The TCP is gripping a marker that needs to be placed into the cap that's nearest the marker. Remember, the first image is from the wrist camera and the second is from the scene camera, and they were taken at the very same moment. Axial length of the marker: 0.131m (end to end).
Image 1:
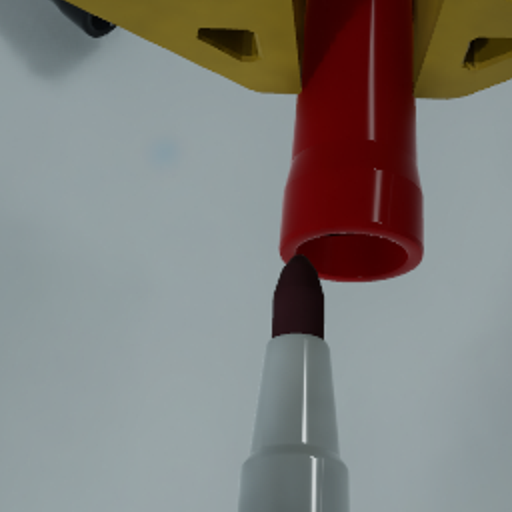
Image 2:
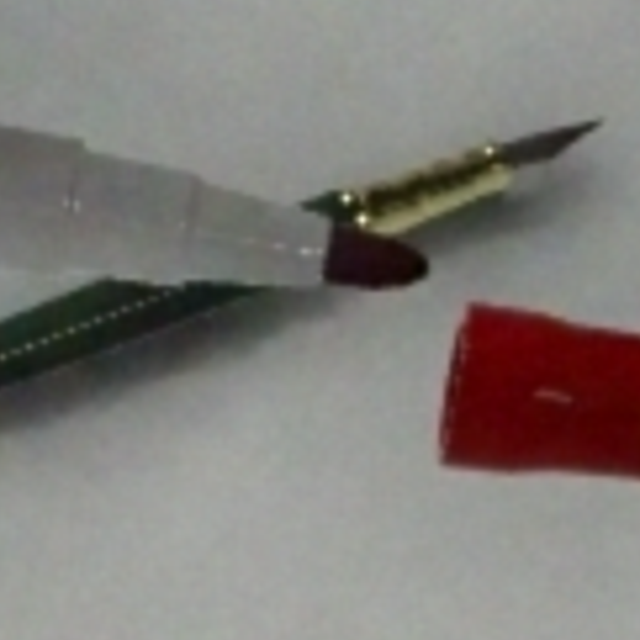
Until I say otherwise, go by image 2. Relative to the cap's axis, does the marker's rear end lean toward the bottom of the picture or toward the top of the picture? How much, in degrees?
3° up
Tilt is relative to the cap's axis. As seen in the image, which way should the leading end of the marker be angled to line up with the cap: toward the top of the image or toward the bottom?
top
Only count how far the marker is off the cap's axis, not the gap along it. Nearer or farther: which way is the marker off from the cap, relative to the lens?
Nearer
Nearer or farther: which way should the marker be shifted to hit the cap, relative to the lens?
Farther
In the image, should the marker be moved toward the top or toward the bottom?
Bottom
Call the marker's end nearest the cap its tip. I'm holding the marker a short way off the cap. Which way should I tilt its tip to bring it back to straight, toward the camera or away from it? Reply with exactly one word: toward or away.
toward
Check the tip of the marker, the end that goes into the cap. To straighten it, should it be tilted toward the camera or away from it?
Toward the camera
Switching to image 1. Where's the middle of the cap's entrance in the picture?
(351,257)
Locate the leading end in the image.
(299,256)
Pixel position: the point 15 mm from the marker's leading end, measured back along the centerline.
(295,415)
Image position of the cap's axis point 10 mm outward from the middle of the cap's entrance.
(347,357)
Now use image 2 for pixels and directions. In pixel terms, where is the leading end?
(428,270)
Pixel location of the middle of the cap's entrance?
(451,385)
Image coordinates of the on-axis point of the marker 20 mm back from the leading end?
(184,229)
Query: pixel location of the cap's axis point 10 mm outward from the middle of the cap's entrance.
(330,369)
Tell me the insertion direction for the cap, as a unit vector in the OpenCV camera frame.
[0.97, 0.16, -0.17]
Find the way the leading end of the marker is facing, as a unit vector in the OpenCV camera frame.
[0.98, 0.19, -0.07]
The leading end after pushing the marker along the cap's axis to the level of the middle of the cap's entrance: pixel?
(472,275)
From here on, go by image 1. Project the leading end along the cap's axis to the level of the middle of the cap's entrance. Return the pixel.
(301,220)
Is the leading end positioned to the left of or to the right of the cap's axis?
Left
